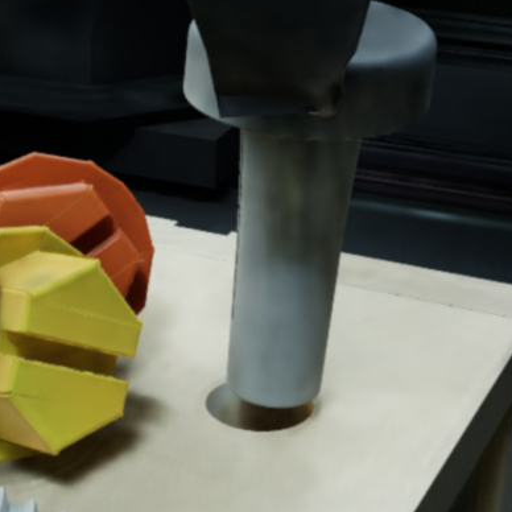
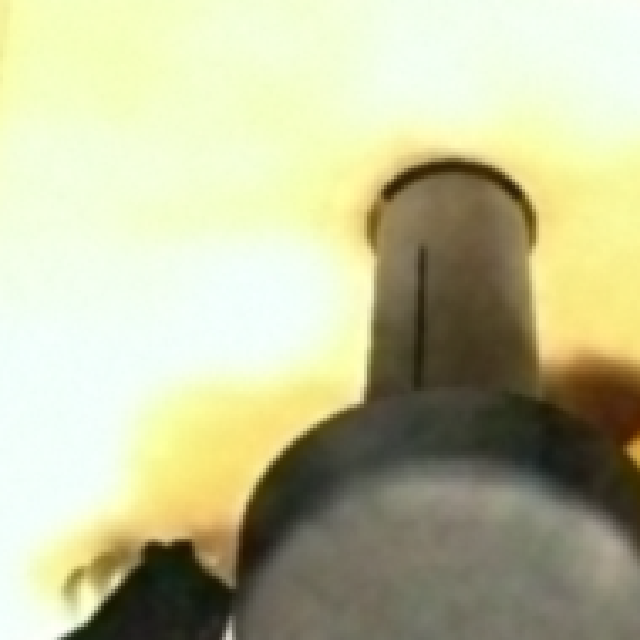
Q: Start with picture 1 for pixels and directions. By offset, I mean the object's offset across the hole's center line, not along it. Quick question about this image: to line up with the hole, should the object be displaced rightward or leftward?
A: It should be displaced leftward.

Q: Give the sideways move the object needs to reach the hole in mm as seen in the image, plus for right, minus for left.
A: -1.9 mm

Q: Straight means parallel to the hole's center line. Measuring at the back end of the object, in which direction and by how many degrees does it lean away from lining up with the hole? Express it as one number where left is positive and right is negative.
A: -3°
